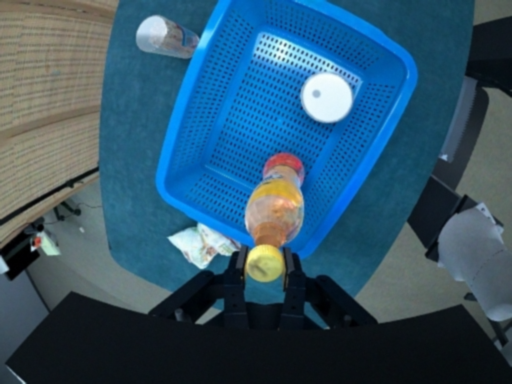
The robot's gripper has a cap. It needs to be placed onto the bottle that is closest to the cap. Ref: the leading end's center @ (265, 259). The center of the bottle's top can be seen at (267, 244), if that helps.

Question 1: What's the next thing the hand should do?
Swing the cap's tail end 6° to the left and 9° away from the viewer, pivoting on its leading end. Move the cap 4.5 mm toward the viewer. Then slide it straight on.
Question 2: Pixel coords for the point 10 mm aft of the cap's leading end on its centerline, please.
(265, 266)
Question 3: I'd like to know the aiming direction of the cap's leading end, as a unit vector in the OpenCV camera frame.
[0.04, -0.28, 0.96]
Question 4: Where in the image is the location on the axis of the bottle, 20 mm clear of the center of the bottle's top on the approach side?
(264, 258)
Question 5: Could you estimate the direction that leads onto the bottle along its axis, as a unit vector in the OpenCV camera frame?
[0.17, -0.40, 0.90]
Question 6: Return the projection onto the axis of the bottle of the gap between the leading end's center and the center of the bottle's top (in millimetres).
16.8
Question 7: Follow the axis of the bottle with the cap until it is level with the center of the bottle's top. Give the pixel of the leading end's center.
(267, 248)
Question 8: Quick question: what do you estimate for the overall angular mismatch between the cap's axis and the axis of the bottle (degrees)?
10
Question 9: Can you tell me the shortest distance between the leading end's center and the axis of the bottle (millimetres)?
4.5
